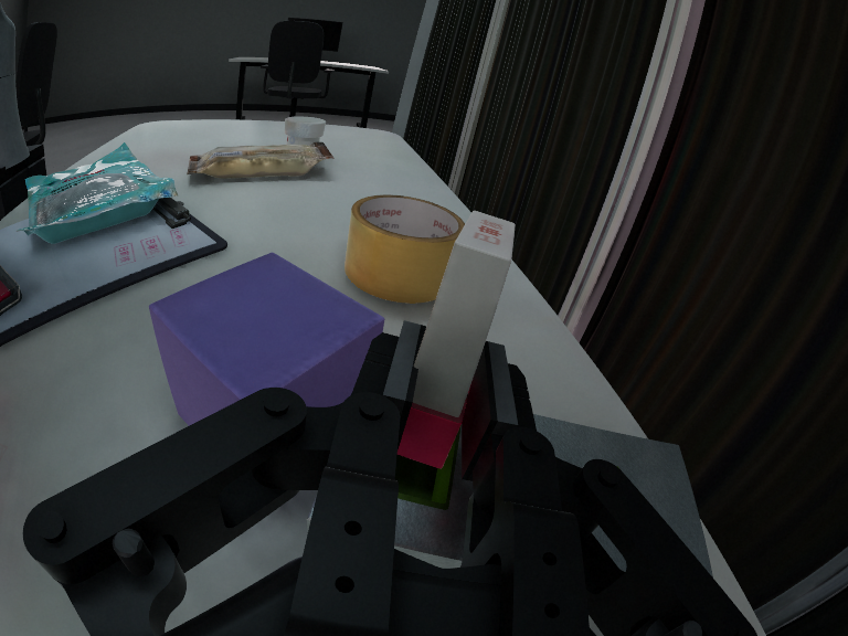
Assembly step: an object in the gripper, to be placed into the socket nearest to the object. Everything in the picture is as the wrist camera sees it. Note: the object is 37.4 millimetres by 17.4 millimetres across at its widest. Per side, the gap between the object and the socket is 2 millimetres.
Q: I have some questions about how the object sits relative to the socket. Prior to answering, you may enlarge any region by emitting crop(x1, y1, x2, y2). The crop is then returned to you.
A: crop(210, 130, 660, 580)
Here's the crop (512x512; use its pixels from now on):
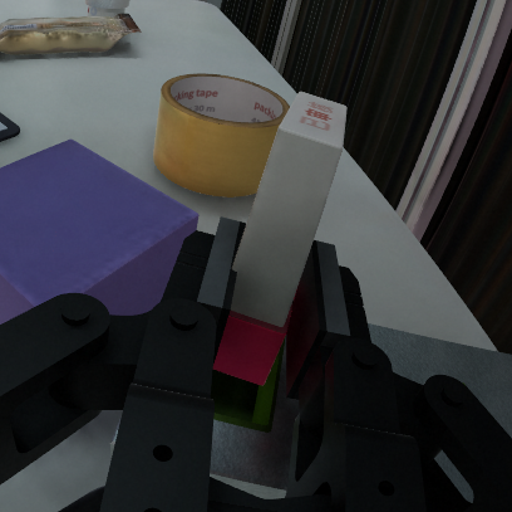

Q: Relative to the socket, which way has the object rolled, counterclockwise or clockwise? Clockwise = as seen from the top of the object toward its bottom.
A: Clockwise

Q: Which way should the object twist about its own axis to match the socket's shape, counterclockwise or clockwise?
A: Counterclockwise

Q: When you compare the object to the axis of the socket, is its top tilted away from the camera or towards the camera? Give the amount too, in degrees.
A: 5° away

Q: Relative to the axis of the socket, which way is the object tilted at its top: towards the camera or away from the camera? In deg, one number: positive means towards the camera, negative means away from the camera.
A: -5

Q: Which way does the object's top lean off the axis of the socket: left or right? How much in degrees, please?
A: 1° right

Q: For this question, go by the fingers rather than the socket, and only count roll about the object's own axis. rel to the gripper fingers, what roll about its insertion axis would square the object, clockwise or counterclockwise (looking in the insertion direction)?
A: counterclockwise

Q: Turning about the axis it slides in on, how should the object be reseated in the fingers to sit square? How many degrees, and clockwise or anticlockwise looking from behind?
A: 9 degrees anticlockwise

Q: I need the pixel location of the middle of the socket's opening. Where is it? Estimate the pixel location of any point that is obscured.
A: x=243, y=360

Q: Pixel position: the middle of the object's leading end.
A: x=247, y=328

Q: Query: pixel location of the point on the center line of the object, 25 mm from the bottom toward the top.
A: x=271, y=258

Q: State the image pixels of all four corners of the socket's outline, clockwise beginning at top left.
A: x=222, y=304, x=284, y=320, x=268, y=426, x=192, y=406

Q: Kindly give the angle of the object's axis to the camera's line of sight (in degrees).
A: 47

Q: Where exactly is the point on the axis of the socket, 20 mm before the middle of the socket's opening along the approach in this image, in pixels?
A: x=257, y=317

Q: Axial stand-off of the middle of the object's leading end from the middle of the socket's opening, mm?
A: 15.0 mm

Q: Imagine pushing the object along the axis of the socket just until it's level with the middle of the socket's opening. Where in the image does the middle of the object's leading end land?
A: x=237, y=359

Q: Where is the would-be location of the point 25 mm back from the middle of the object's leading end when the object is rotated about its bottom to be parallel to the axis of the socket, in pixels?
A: x=268, y=262

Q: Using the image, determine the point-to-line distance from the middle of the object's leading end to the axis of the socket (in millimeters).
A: 1.9
